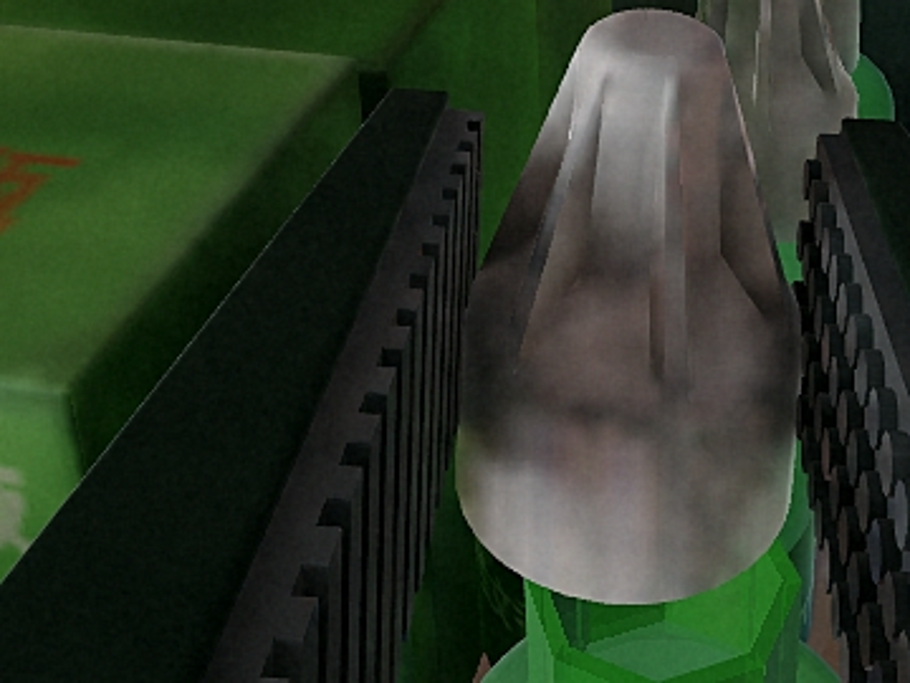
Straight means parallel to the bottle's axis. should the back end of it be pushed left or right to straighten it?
left
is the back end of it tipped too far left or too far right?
right
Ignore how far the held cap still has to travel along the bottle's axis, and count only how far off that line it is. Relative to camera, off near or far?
Far
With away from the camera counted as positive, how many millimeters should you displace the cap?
-6.4 mm
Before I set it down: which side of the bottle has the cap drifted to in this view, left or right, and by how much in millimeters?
Left, 3.1 millimeters
